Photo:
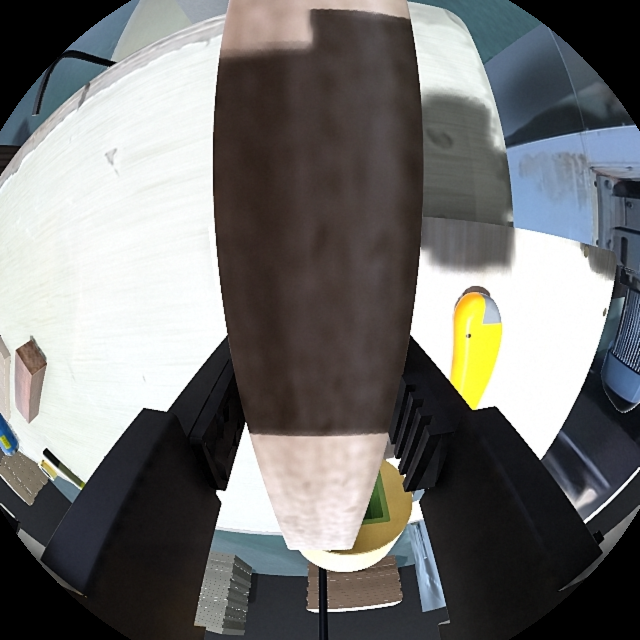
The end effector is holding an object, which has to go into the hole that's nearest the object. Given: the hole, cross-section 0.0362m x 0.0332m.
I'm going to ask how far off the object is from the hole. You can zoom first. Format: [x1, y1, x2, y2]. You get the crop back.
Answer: [150, 280, 510, 640]
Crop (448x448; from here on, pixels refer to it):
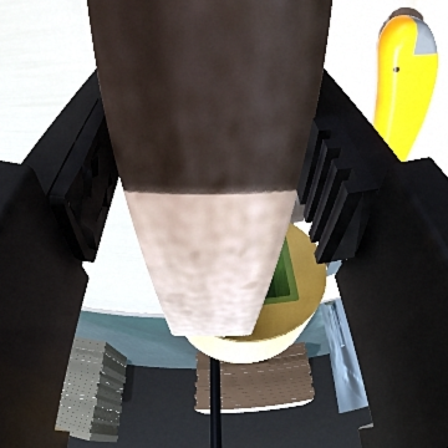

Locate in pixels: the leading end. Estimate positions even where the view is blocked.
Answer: (211, 307)

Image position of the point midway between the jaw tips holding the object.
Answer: (209, 93)

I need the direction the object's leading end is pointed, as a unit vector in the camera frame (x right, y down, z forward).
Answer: [0.00, 0.92, 0.40]

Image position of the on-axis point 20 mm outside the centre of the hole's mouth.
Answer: (251, 249)

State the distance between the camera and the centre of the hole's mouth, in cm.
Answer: 16.5 cm

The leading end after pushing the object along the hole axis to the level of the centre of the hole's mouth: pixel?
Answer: (211, 314)

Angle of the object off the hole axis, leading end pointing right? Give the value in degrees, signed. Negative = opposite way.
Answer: -1

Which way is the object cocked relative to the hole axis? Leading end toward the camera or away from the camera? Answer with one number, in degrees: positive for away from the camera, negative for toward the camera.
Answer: 2

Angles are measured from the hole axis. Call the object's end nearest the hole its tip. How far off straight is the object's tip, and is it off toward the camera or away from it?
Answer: 2°, away from the camera

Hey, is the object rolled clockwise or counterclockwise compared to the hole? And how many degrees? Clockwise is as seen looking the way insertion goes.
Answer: 0°

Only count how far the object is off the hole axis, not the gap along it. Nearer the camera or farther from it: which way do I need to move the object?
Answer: Farther from it.

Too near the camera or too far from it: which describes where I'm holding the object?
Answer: Too near the camera.
